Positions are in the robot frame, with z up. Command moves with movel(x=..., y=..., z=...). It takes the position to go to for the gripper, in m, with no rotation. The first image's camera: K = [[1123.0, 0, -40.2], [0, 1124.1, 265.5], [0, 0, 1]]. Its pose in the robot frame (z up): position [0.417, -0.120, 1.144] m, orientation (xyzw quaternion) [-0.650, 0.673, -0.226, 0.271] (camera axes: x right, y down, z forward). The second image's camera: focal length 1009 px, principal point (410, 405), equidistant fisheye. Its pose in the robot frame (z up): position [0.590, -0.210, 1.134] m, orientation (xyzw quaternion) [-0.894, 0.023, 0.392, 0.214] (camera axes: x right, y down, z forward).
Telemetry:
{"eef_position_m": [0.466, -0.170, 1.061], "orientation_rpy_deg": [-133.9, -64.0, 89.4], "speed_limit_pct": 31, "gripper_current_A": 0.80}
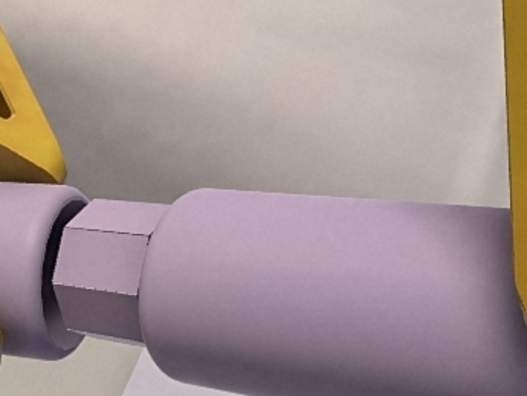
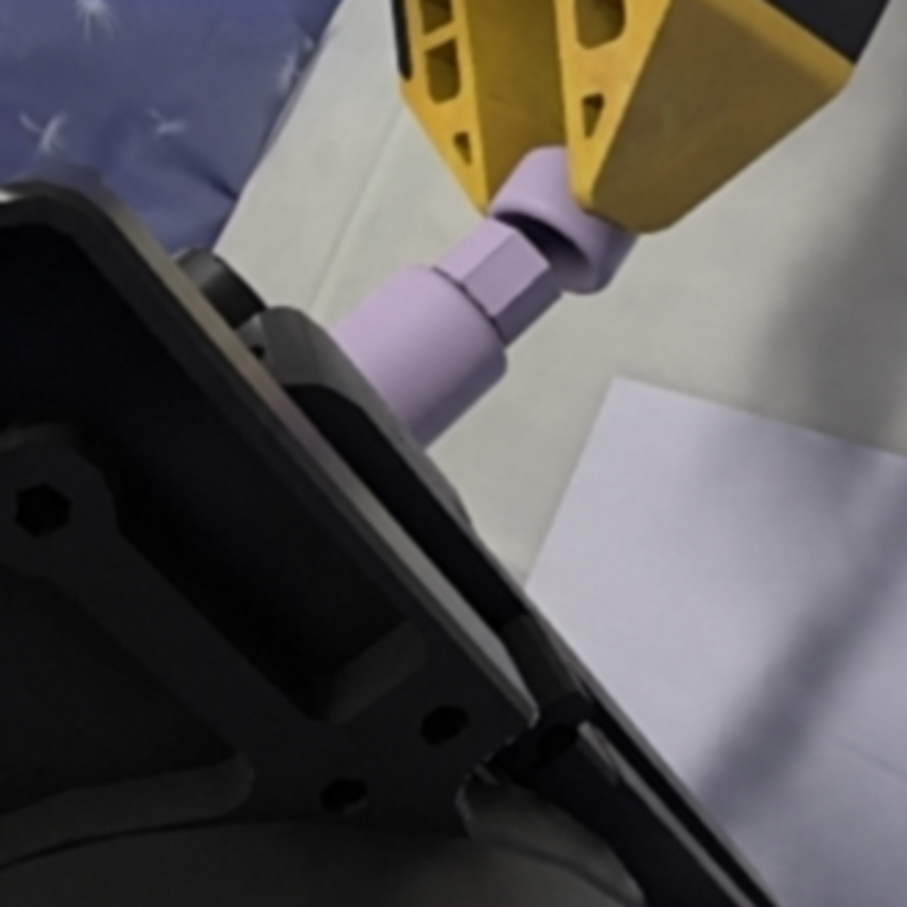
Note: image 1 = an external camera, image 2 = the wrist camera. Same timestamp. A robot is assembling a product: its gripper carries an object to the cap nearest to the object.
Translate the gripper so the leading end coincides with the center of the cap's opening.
movel(x=0.468, y=-0.167, z=1.058)
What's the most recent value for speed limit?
31%
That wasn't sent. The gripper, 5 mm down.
movel(x=0.466, y=-0.170, z=1.056)
